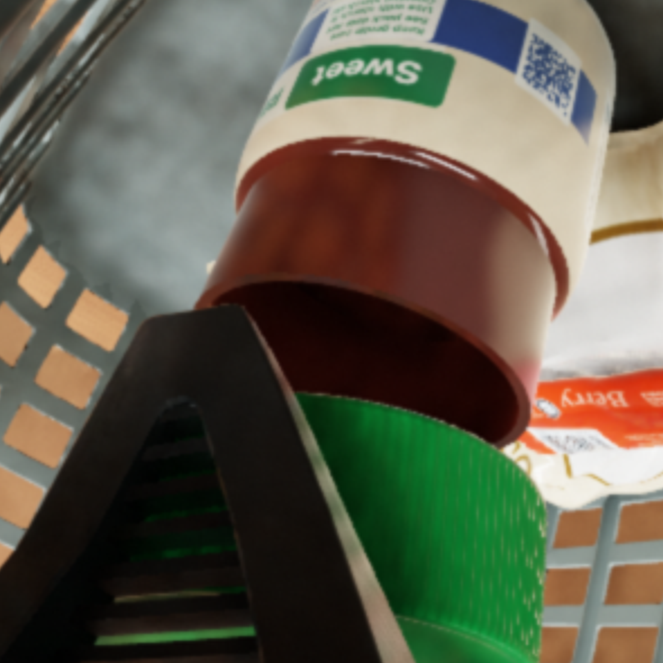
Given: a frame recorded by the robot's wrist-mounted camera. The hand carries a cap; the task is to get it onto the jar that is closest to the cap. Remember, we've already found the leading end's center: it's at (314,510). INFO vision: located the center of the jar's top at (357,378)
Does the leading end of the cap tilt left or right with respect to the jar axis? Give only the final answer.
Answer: left
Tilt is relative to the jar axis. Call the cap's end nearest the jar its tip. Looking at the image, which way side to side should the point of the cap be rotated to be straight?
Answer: Right
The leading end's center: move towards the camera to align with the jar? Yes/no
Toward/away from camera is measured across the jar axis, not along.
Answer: no
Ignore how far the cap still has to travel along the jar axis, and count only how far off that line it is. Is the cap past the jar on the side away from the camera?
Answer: No
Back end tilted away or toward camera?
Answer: toward
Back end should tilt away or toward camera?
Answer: away
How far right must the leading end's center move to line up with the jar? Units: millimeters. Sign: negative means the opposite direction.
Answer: -0.8
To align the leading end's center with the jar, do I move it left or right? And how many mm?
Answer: left, 0.8 mm
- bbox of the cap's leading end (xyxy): [88, 390, 546, 589]
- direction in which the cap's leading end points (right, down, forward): [0.14, -0.86, 0.48]
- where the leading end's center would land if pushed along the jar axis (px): (368,360)
